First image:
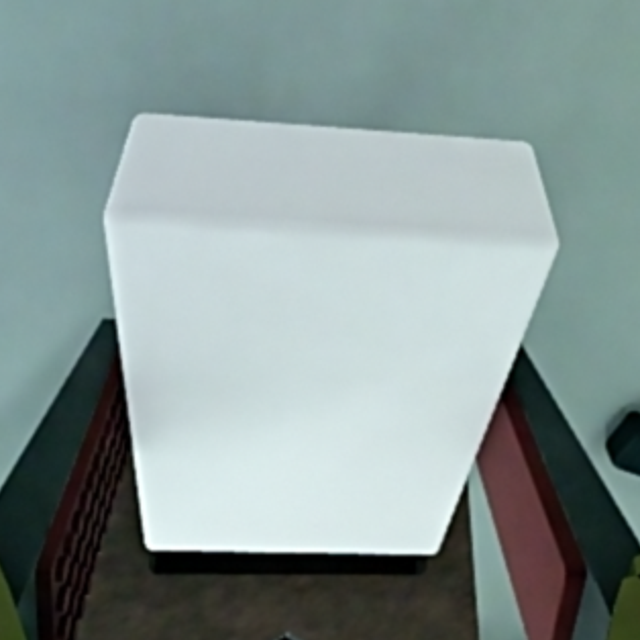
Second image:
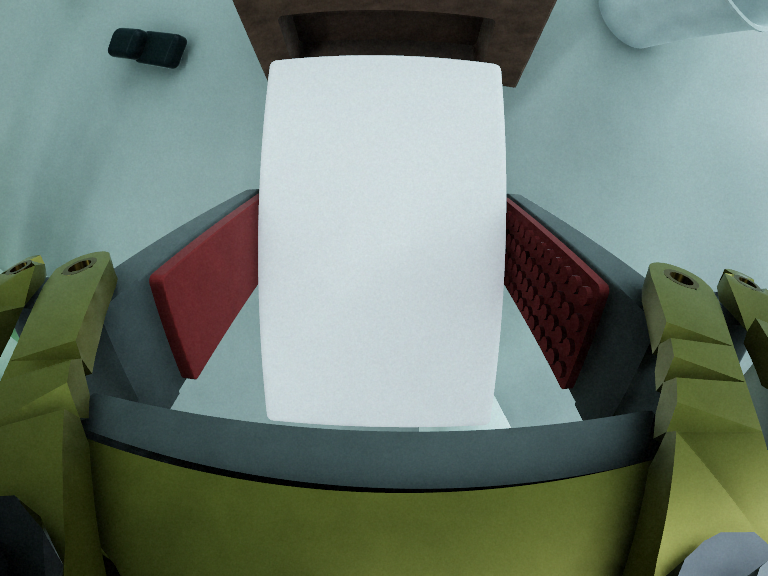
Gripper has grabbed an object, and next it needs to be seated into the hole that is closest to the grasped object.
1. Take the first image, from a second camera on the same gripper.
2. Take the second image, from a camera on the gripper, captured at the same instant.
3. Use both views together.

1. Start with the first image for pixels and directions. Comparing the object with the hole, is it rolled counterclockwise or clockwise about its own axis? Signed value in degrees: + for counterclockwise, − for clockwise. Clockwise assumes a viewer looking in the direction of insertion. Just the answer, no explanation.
-1
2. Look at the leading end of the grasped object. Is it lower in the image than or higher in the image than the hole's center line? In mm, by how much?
0.4 mm higher
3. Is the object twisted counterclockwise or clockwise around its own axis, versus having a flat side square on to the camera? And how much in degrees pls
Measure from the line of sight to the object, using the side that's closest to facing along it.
5° counterclockwise
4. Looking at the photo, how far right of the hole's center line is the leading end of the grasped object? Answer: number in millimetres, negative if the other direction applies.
-0.1
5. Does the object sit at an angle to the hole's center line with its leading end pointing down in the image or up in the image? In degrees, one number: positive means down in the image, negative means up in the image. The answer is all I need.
+15
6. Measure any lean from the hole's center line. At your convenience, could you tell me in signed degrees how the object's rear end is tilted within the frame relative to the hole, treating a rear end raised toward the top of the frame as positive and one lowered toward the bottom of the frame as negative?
+15°
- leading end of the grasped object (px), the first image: [296, 501]
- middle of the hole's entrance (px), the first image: [293, 515]
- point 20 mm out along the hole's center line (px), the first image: [298, 499]
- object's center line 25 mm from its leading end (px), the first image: [303, 446]
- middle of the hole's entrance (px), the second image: [386, 39]
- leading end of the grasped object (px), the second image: [385, 72]
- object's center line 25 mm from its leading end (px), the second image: [383, 146]
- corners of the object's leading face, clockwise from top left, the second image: [269, 58], [502, 62], [481, 94], [289, 91]
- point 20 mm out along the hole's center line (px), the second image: [384, 81]
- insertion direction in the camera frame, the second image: [0.03, -0.99, 0.14]
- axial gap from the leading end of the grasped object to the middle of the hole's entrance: 15.6 mm
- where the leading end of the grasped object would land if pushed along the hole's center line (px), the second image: [386, 40]
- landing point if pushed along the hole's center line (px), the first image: [292, 513]
